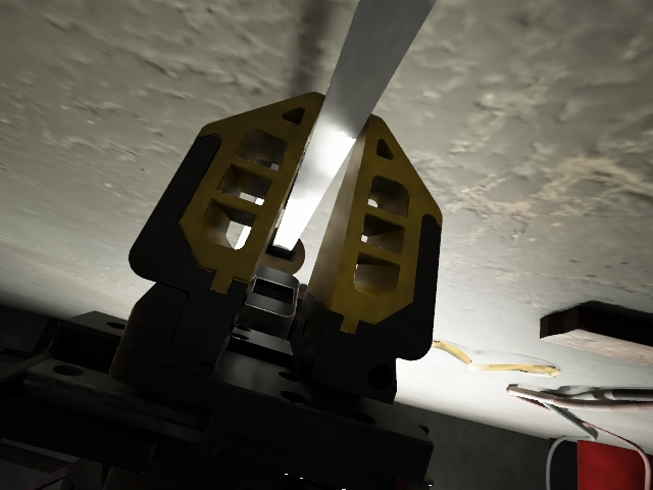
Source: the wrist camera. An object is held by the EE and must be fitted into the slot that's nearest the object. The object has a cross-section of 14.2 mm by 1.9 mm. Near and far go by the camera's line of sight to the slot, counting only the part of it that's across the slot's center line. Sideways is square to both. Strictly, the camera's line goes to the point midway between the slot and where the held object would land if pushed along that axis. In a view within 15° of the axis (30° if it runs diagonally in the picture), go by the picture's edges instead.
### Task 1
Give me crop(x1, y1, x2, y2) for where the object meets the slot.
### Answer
crop(210, 190, 320, 300)
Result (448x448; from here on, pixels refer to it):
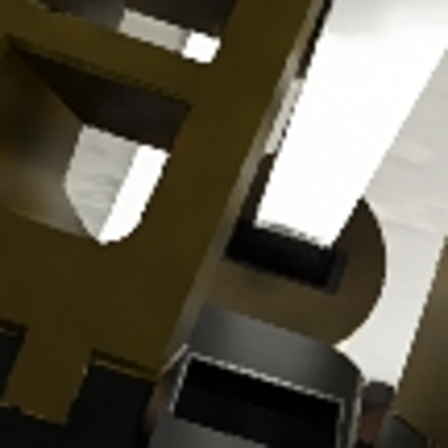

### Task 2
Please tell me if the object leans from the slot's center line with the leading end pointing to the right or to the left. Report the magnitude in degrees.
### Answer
0°

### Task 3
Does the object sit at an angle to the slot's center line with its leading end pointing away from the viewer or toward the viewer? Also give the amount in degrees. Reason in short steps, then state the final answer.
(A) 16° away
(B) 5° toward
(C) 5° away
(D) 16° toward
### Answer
If it were straight, the object would be seen about 20° from end-on
It's seen about 15° from end-on
Its back end leans 20 - 15 = 5° toward the viewer, so its leading end points away from the viewer
Final answer: C
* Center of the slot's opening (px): (280, 253)
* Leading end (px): (293, 231)
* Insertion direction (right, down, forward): [-0.25, 0.32, 0.91]
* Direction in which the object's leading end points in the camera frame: [-0.21, 0.23, 0.95]
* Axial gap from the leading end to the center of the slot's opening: 8.6 mm
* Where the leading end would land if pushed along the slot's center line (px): (286, 246)
